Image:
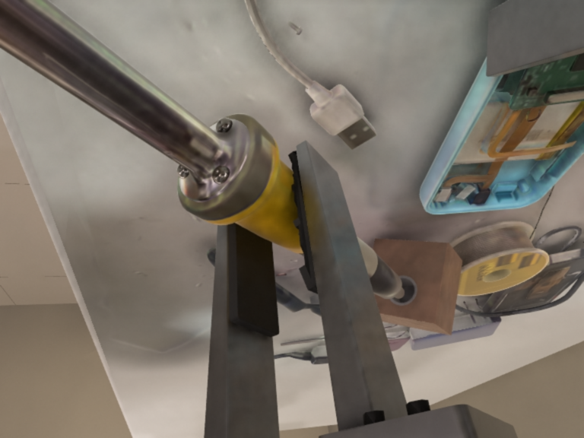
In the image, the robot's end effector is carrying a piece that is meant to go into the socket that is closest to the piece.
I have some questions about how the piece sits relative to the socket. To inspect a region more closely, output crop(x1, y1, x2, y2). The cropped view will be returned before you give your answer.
crop(350, 240, 450, 340)
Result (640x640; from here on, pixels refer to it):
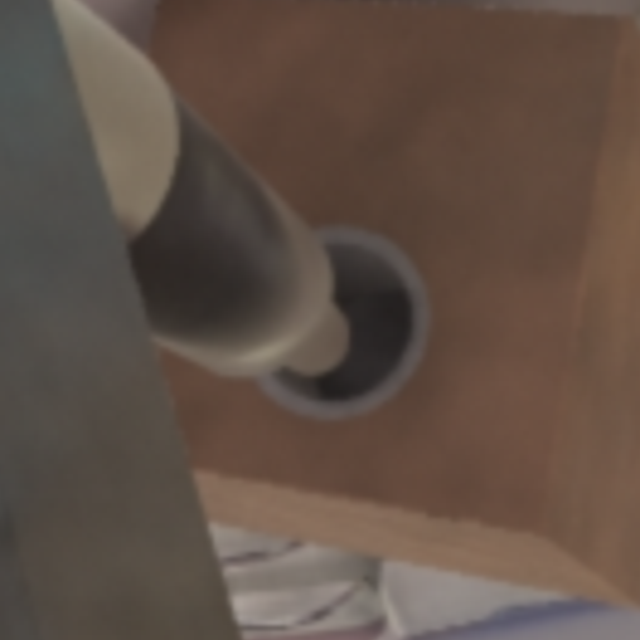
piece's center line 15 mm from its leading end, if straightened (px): [239, 282]
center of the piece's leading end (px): [313, 337]

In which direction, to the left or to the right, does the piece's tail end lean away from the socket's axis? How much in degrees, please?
1° left
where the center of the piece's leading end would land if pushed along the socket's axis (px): [390, 395]
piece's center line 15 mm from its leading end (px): [237, 283]

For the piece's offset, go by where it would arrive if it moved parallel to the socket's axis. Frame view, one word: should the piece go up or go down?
up

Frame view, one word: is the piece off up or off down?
down
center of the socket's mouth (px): [332, 321]
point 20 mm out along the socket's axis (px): [242, 251]
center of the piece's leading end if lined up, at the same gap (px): [253, 260]
